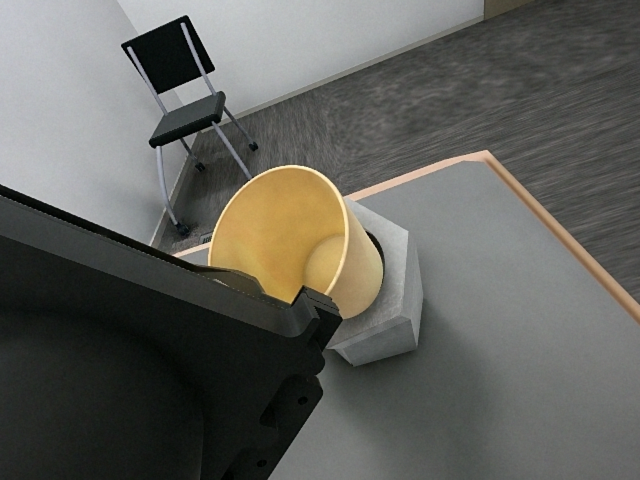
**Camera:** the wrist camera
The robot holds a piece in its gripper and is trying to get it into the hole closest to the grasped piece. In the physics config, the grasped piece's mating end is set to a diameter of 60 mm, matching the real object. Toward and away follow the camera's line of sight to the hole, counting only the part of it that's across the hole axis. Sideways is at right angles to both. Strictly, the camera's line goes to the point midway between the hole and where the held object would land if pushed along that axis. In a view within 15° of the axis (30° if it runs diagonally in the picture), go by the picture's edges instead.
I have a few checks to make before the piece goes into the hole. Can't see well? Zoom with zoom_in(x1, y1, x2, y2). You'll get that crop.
zoom_in(230, 140, 430, 340)
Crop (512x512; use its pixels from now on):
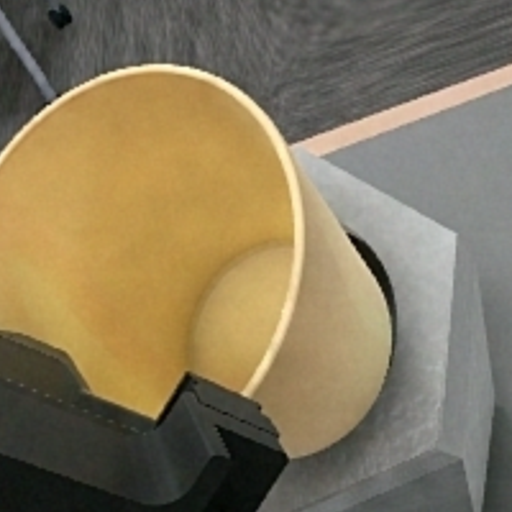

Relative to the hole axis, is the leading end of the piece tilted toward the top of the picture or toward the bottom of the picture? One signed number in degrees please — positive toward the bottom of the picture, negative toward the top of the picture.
-1

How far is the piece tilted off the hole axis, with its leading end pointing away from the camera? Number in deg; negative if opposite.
-1

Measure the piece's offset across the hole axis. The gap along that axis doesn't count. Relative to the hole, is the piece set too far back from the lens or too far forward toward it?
Too far forward toward the lens, 5.3 mm.

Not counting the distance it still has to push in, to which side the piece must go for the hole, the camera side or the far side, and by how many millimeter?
To the far side, 5.3 mm.

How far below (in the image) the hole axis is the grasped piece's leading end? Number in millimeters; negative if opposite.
2.5

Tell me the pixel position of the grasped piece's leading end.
(284, 343)

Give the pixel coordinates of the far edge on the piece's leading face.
(201, 300)

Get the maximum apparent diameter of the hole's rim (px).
250

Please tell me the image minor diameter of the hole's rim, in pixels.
223

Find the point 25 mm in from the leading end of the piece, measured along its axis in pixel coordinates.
(238, 323)

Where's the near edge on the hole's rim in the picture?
(382, 383)

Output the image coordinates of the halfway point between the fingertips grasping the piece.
(24, 373)

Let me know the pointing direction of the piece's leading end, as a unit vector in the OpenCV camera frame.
[0.47, 0.28, 0.84]

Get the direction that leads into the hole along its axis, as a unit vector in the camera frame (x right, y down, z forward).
[0.45, 0.29, 0.85]

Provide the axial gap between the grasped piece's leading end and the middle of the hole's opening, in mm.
1.6

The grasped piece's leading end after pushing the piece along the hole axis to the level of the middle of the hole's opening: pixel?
(286, 344)
